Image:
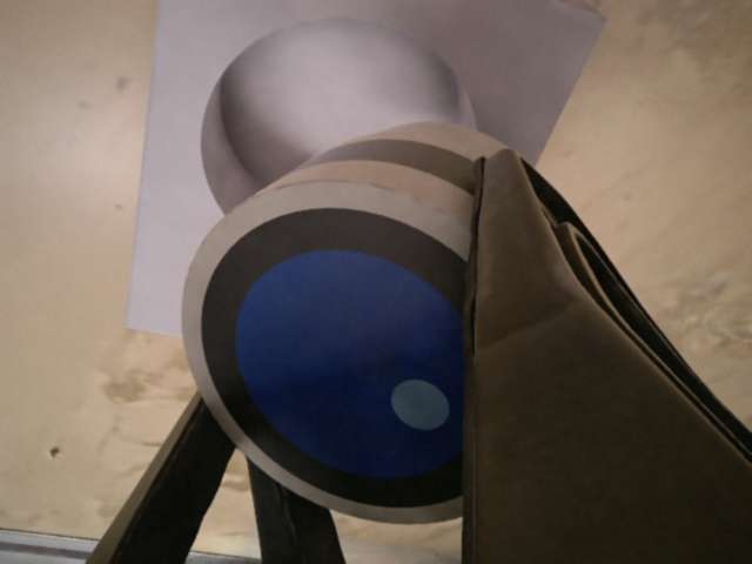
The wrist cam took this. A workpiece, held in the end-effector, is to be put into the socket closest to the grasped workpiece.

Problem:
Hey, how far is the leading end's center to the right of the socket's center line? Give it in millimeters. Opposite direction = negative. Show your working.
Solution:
Leading end at [433, 246], socket at [341, 160]
Gap along the axis ≈ 22.8 mm
Pushed straight in, it lands at [421, 191]
Its miss has a component of 75.7 px right
Scale that way ≈ 4.52 px/mm
Offset = 75.7 / 4.52 = 16.7 mm
Final answer: 16.7

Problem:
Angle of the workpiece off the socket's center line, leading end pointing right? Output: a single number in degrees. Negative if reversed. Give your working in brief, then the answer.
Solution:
Leading end at [433, 246]
30 mm back along its center line: [388, 317]
If it were straight, that would be at [457, 348]
The difference has a component of 64.0 px left
At about 6.33 px/mm, that's 64.0 / 6.33 = 10.1 mm
Its tail end leans asin(10.1 / 30) = 20° that way, so its leading end points right
Final answer: 20

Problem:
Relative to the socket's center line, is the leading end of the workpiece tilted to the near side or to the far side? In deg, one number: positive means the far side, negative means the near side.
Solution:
13

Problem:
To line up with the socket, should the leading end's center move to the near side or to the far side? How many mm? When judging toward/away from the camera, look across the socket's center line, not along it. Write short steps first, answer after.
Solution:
Leading end at [433, 246], socket at [341, 160]
Gap along the axis ≈ 22.8 mm
Pushed straight in, it lands at [421, 191]
Its miss has a component of 41.9 px to the far side
Scale that way ≈ 4.08 px/mm
Offset = 41.9 / 4.08 = 10.3 mm
Final answer: 10.3 mm to the near side

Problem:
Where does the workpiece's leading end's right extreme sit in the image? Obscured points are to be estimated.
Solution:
[563, 246]

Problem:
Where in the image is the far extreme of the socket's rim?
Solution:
[359, 271]

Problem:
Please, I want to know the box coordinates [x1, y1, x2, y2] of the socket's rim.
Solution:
[201, 15, 477, 272]
